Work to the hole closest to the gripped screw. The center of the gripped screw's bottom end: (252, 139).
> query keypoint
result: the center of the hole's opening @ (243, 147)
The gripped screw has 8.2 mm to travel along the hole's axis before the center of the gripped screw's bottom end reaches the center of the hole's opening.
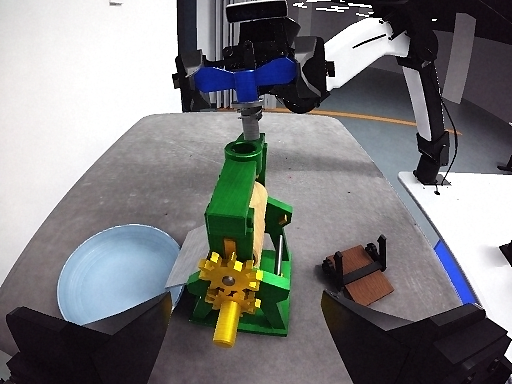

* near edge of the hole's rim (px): (243, 153)
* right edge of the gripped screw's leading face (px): (260, 139)
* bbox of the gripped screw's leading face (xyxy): [244, 137, 260, 142]
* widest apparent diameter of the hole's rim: 26 px
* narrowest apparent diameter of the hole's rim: 11 px
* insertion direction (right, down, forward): [-0.03, 0.81, 0.59]
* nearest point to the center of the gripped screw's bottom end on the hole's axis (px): (243, 138)
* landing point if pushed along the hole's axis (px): (252, 149)
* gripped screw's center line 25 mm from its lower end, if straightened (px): (253, 108)
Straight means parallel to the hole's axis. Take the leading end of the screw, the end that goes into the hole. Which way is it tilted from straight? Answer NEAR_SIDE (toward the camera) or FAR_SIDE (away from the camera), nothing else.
NEAR_SIDE
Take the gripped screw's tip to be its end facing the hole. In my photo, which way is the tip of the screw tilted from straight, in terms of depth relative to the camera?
Toward the camera
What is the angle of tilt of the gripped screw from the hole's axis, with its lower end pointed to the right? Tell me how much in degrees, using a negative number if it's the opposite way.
8
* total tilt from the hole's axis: 11°
